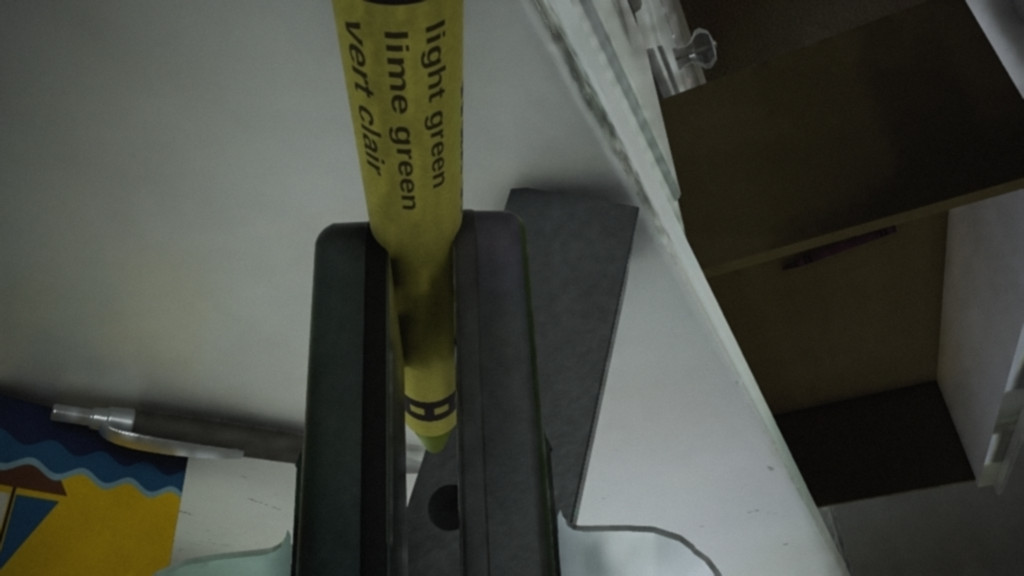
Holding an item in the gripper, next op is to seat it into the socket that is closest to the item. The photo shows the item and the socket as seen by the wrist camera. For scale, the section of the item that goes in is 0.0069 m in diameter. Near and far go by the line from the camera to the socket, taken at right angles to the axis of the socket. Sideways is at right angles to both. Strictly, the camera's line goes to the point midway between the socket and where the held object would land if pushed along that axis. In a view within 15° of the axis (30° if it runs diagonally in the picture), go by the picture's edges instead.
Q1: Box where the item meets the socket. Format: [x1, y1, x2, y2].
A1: [320, 306, 590, 576]
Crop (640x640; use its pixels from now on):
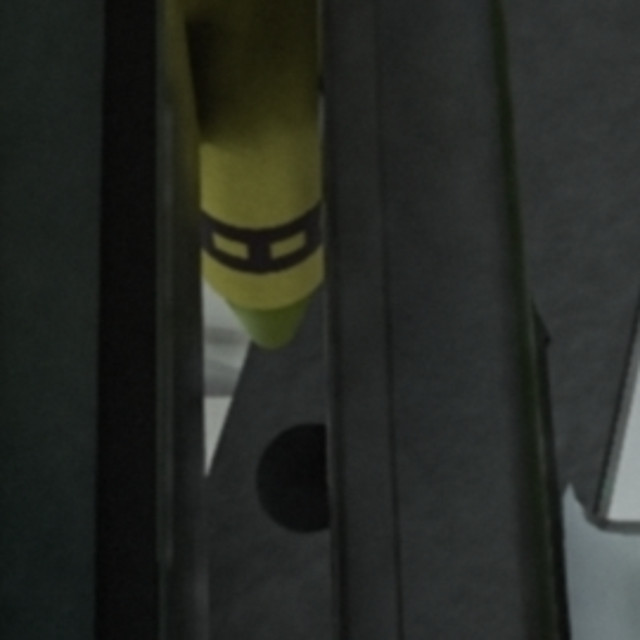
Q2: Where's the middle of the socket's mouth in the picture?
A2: (309, 477)
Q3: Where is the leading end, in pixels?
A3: (272, 327)
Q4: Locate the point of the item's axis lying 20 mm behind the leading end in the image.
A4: (261, 195)
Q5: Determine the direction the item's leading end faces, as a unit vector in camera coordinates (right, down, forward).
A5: [-0.06, 0.53, 0.85]
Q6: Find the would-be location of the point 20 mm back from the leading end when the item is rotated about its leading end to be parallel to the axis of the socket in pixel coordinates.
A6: (221, 200)
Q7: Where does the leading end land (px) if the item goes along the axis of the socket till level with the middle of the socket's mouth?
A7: (313, 428)
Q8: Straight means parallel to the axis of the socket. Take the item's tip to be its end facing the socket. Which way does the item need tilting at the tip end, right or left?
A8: Right
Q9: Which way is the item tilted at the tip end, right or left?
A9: Left
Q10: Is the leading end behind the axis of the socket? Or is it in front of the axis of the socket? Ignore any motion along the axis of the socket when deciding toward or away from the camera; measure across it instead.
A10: behind
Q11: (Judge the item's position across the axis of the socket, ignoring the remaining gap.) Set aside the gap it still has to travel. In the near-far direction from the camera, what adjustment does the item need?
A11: Move it nearer the camera.
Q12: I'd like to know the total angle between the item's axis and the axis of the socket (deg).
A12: 6
